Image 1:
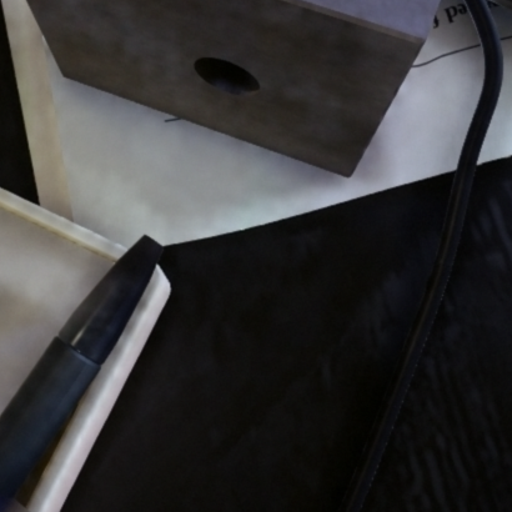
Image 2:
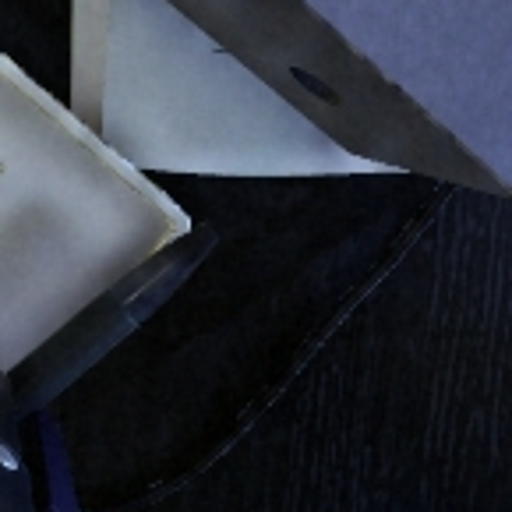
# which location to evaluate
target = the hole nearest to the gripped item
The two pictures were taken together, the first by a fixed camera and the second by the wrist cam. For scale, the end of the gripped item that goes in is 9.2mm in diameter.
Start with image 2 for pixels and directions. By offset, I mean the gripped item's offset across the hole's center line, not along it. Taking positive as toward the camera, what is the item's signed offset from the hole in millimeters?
+2 mm
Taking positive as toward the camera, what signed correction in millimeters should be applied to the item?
-2 mm
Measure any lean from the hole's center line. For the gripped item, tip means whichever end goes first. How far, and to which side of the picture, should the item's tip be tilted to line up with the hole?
13° to the left
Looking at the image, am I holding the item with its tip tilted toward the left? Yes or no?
No
